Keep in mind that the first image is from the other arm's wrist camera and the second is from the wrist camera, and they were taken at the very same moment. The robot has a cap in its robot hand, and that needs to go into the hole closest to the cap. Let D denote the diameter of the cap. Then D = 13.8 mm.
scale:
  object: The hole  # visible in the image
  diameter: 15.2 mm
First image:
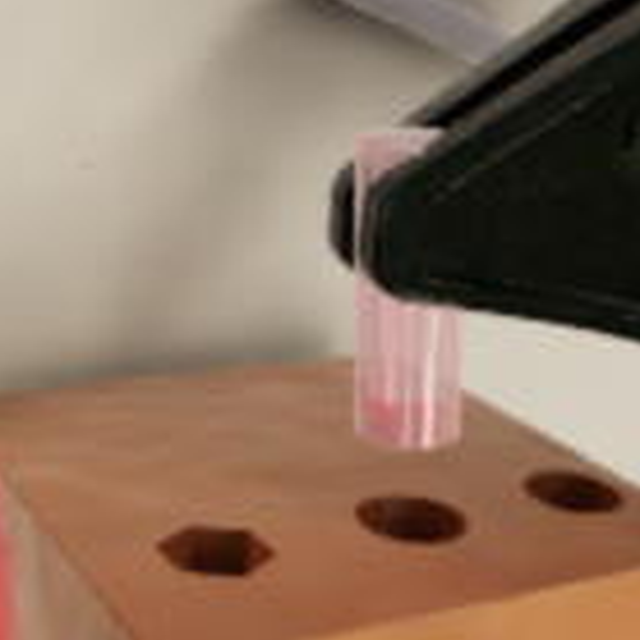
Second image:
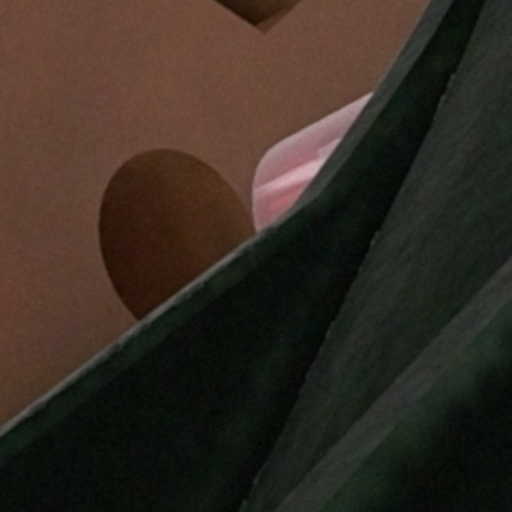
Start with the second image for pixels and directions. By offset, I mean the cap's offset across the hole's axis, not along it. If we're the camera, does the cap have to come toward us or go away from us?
toward us
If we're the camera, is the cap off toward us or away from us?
away from us
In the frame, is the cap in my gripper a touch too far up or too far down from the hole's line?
down
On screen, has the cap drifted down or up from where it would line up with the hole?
Down
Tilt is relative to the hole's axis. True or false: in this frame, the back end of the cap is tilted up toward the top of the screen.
True
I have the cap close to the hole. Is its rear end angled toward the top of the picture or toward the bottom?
Top
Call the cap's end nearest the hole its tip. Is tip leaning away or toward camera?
toward
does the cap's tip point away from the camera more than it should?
no
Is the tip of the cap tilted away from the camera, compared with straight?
No
